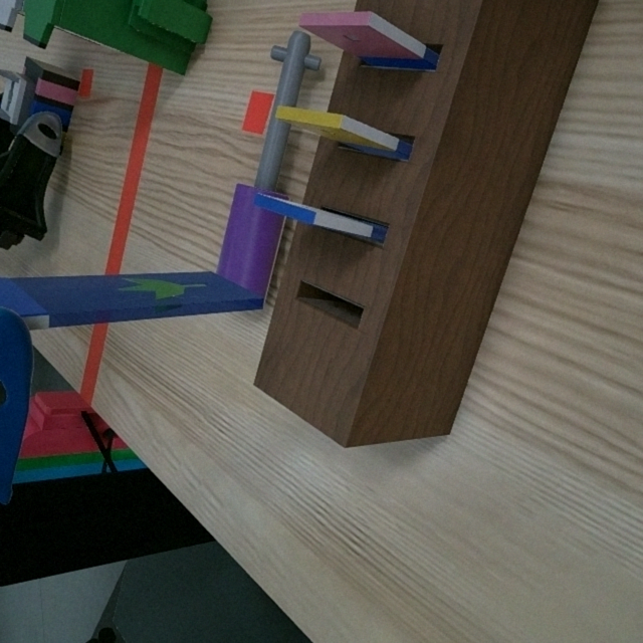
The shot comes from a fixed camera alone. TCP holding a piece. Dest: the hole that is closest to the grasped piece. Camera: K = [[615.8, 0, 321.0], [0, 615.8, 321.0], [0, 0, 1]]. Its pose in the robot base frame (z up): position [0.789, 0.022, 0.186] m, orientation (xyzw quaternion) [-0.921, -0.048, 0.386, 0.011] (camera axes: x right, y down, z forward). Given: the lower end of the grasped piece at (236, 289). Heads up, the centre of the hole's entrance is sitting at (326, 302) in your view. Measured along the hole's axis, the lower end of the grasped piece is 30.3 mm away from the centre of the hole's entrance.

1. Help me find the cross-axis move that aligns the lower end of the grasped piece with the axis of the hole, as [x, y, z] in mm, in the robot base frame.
[4.9, -0.8, 0.0]
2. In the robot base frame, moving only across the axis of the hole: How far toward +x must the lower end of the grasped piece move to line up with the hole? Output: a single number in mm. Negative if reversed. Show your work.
Move toward the bottom of the picture ≈ 0.7 mm, along [-0.03, -1.00, 0.00]
Move further from the camera ≈ -4.9 mm, along [-1.00, 0.03, 0.00]
x: 0.7 × -0.03 + -4.9 × -1.0 = 4.9 mm
So: 4.9
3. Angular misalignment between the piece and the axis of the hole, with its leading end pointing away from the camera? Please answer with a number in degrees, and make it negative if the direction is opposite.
-1
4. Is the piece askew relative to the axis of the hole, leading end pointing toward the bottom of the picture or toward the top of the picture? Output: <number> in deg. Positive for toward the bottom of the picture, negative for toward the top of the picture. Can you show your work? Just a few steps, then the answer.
Leading end at (236, 289)
50 mm back along its center line: (45, 300)
If it were straight, that would be at (48, 267)
The difference has a component of 33.1 px toward the bottom of the picture
At about 4.63 px/mm, that's 33.1 / 4.63 = 7.1 mm
Its back end leans asin(7.1 / 50) = 8° that way, so its leading end points toward the top of the picture
So: -8
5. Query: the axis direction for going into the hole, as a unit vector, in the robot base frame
[0.00, 0.00, -1.00]
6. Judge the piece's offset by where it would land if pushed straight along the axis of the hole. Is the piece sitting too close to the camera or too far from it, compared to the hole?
Too far
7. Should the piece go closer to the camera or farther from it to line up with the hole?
Closer
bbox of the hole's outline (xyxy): [294, 278, 363, 328]
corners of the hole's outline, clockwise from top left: (299, 278), (363, 307), (356, 328), (294, 297)
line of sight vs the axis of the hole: 45°
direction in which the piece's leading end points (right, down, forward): [0.73, -0.08, 0.68]
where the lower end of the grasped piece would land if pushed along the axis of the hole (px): (315, 298)
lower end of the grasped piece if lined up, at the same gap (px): (246, 293)
